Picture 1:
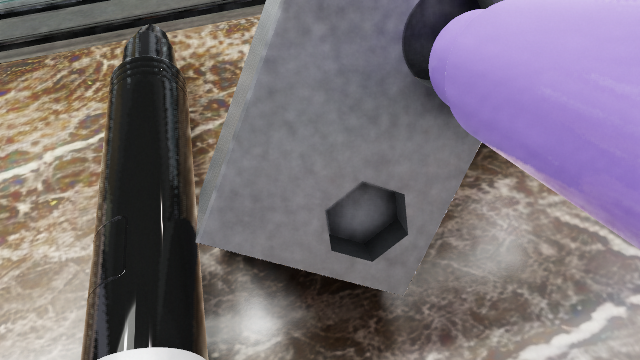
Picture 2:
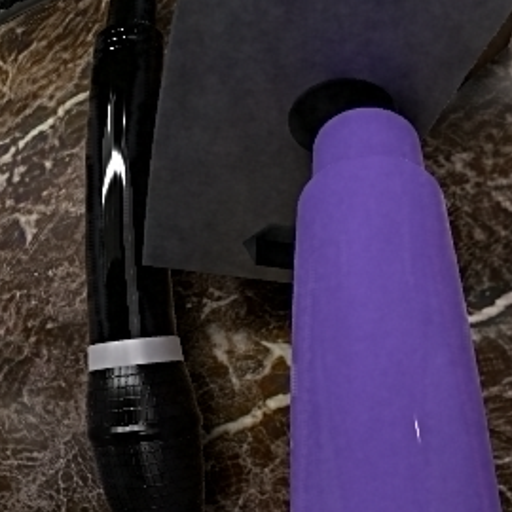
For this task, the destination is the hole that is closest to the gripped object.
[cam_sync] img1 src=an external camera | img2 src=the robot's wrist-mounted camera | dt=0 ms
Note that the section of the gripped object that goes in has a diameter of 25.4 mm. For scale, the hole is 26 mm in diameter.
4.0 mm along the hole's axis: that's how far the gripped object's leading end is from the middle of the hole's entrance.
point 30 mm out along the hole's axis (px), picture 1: [507, 62]
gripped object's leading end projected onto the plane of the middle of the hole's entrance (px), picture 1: [469, 58]

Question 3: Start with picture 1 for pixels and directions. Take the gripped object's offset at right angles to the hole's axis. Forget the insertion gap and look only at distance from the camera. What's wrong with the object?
Too far from the camera.
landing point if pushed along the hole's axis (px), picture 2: [365, 135]

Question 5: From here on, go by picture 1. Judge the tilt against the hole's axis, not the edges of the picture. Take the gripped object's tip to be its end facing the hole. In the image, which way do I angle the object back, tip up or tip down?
Tip up
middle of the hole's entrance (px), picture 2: [343, 121]
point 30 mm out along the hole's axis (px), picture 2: [349, 218]
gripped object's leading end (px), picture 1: [476, 61]
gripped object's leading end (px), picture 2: [366, 147]
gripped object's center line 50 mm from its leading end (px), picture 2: [380, 326]
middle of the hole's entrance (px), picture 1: [452, 38]

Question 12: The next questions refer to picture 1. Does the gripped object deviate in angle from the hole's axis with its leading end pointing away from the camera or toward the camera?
away

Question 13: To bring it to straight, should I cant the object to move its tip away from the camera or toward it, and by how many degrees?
Tip toward the camera, 3°
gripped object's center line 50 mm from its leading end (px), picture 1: [596, 99]

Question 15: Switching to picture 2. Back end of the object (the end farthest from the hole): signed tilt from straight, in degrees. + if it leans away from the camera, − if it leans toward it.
-4°

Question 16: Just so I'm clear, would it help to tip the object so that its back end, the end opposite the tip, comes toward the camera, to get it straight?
No
